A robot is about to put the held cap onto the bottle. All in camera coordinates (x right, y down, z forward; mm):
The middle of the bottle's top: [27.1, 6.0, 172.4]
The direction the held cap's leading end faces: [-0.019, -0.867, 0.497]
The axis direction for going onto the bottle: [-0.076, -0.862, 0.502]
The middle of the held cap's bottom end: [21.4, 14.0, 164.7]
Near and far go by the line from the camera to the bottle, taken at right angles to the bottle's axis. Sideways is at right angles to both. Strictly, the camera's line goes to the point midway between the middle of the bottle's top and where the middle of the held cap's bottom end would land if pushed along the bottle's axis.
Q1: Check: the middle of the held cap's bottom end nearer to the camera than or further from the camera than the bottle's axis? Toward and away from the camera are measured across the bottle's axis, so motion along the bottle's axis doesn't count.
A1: nearer
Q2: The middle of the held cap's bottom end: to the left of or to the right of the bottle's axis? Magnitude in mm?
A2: 5.8 mm left
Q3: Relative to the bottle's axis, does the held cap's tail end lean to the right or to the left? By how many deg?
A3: 3° left
